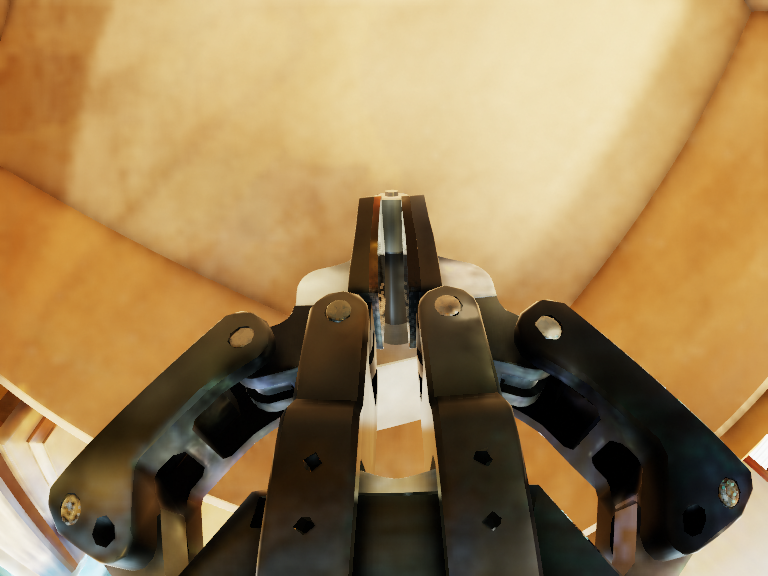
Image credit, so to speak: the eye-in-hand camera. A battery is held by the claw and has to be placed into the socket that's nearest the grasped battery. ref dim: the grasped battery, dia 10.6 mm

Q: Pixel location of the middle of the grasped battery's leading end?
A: (395, 318)
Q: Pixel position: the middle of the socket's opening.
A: (397, 331)
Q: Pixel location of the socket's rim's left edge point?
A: (376, 332)
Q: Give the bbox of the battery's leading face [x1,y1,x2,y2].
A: [380, 310, 411, 327]
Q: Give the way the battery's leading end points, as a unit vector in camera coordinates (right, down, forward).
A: [0.04, 0.87, 0.48]
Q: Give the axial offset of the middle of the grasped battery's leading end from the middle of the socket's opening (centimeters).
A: 0.77 cm
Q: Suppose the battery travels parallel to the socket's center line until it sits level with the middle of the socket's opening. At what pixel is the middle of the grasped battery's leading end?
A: (396, 336)
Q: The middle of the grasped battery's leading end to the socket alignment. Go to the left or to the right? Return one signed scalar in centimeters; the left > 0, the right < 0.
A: -0.04
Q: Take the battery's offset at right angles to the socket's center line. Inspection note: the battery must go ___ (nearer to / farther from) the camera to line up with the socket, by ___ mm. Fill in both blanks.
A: Farther from, 2.7 mm
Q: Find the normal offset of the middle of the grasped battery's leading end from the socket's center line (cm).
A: 0.27 cm
